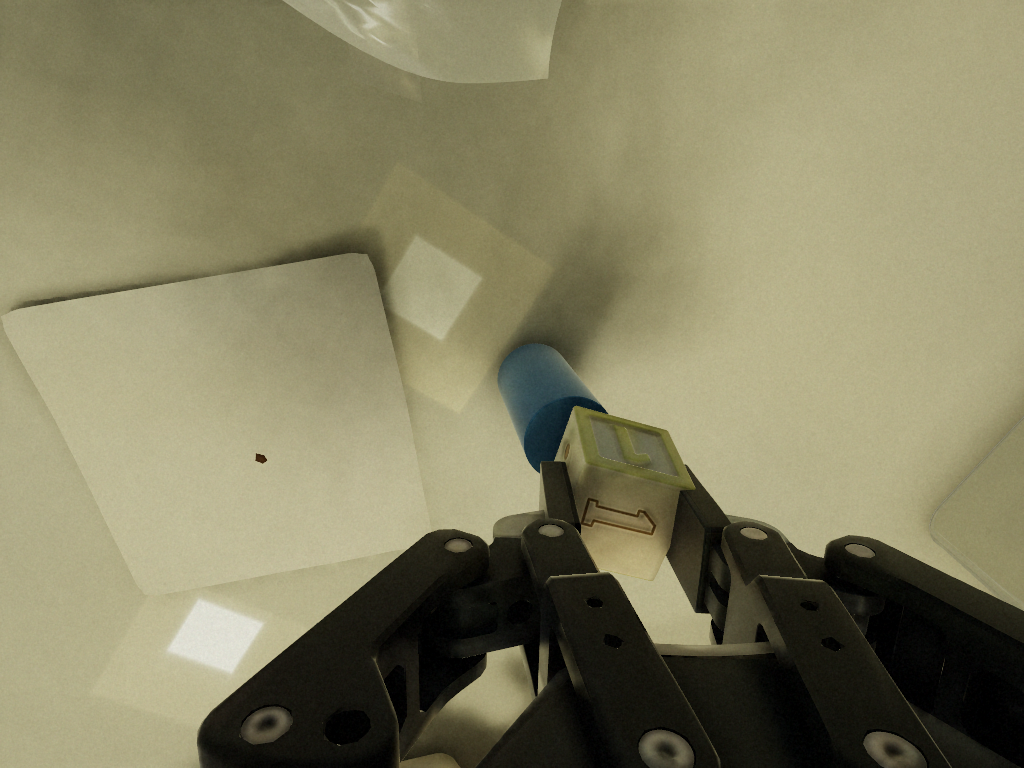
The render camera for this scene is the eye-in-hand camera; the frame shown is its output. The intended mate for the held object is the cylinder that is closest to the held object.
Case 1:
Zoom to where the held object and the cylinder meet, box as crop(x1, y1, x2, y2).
crop(470, 330, 730, 590)
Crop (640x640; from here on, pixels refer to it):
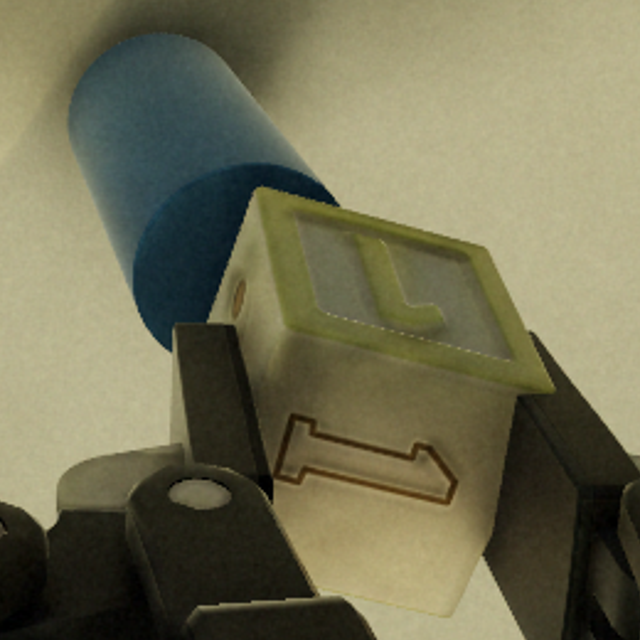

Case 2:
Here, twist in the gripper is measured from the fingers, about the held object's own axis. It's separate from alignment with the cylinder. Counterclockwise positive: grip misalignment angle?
-14°

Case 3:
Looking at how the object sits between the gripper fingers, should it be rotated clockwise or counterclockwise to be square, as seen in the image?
Counterclockwise

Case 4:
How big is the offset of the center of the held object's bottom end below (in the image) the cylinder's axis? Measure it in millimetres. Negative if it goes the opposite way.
2.4

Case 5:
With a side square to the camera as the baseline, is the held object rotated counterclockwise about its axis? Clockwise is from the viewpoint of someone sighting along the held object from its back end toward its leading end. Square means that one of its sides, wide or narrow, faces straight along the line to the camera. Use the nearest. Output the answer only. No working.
no

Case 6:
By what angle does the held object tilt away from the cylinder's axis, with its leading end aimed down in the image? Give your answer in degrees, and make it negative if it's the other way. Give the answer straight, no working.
-4

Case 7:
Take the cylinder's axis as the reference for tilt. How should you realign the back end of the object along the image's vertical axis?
Tilt it up

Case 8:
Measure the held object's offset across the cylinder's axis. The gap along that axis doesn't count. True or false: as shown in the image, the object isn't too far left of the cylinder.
True

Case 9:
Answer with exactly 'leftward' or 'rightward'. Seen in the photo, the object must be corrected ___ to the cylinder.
leftward
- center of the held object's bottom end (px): (331, 322)
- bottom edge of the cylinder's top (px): (242, 374)
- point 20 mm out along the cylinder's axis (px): (290, 347)
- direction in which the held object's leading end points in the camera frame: [-0.02, -0.41, 0.91]
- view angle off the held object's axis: 33°
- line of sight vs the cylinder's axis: 29°
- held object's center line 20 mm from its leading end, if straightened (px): (386, 406)
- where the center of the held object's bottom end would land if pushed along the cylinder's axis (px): (306, 285)
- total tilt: 9°
